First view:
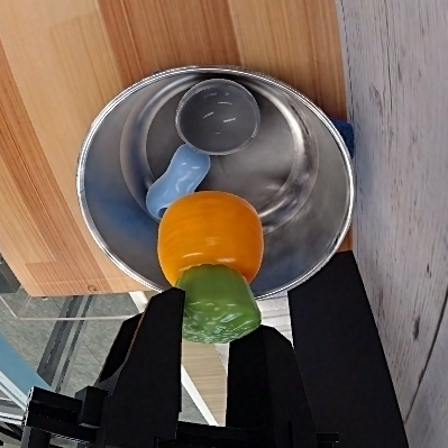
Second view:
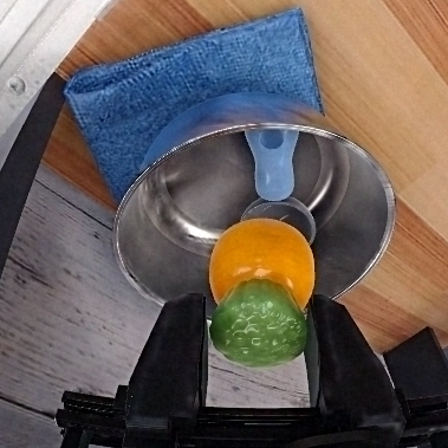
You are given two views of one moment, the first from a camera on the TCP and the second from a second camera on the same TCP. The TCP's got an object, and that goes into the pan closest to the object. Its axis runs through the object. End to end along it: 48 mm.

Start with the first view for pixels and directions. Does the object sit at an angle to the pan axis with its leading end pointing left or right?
left
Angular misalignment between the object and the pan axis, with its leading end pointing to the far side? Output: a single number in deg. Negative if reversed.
-13.1
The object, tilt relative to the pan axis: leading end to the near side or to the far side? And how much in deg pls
near side, 13.1°
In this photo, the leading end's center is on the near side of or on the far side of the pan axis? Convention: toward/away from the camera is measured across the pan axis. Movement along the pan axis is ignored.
far side
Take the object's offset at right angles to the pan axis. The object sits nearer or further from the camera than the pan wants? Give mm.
Further, 1 mm.
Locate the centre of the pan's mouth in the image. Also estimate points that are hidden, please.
(212, 208)
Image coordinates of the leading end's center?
(210, 219)
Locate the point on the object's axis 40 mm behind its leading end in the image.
(210, 312)
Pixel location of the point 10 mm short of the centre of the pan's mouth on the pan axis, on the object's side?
(211, 223)
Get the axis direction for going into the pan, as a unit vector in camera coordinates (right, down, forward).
[0.02, -0.49, 0.87]
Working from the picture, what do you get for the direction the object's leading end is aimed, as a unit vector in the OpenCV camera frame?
[-0.03, -0.68, 0.73]
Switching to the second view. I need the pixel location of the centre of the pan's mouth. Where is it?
(260, 244)
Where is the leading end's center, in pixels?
(262, 253)
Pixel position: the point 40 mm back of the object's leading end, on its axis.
(261, 327)
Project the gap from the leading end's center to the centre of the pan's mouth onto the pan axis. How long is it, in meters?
0.006 m
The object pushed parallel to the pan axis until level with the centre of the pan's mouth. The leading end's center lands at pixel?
(260, 243)
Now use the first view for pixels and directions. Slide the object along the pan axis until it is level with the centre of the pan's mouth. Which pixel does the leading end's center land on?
(211, 210)
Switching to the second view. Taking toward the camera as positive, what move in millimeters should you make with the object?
-1 mm
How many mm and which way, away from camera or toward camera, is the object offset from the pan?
1 mm toward the camera.
